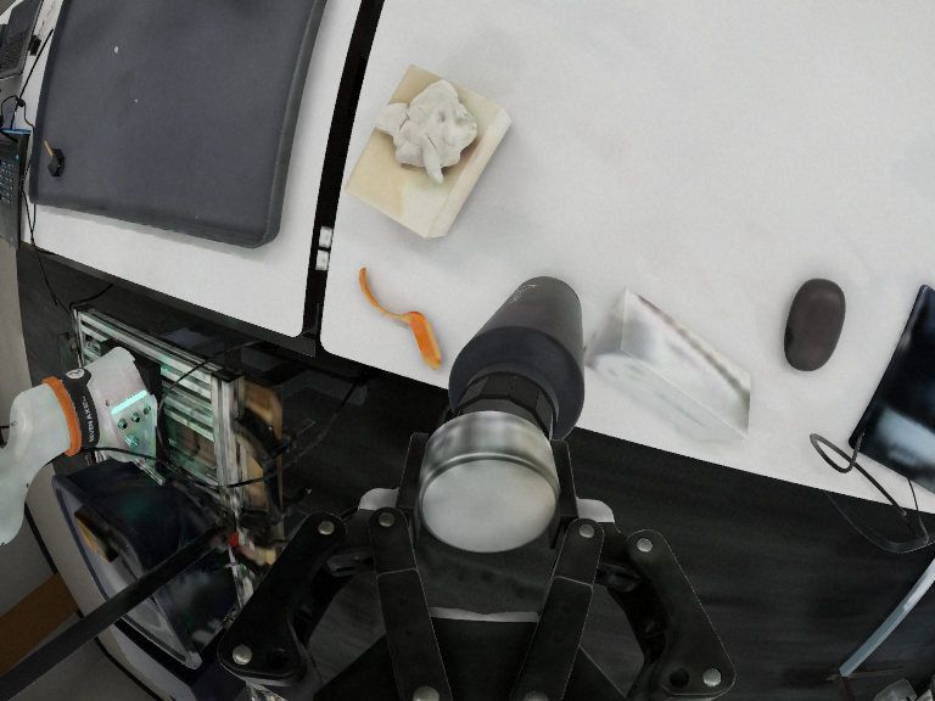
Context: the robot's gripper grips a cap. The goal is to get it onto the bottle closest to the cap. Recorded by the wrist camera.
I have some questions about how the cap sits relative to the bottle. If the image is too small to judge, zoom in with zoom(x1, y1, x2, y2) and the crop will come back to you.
zoom(400, 350, 600, 550)
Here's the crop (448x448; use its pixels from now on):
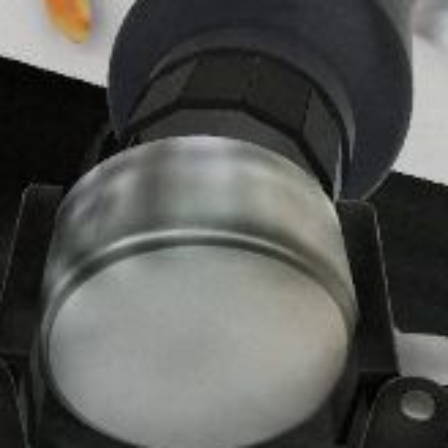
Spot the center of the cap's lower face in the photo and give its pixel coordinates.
(195, 258)
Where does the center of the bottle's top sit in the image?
(215, 209)
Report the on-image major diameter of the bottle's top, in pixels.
240 px
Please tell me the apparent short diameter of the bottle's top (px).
203 px
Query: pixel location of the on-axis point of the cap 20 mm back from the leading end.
(197, 340)
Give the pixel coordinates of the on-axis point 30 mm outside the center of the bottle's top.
(178, 300)
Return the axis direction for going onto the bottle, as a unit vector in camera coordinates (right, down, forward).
[0.24, -0.28, 0.93]
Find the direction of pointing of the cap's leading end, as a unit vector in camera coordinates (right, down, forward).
[0.02, -0.41, 0.91]
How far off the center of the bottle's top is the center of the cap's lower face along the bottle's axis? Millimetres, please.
14.0 mm
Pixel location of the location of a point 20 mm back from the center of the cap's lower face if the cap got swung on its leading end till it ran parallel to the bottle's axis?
(168, 325)
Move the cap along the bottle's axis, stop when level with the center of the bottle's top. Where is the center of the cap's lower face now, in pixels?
(211, 218)
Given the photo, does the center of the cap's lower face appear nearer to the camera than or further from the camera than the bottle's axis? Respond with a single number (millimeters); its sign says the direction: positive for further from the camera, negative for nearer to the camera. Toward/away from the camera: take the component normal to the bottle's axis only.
2.2
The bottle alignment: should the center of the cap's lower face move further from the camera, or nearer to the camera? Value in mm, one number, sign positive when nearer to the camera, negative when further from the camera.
2.2
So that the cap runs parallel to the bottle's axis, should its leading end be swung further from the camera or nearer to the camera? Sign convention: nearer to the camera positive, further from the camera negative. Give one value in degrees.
-3
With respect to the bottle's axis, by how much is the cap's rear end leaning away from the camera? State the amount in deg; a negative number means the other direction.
3
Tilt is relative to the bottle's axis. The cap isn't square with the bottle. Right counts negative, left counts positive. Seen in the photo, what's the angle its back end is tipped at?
-15°
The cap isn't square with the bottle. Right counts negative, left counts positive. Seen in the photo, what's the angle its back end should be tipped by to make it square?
15°
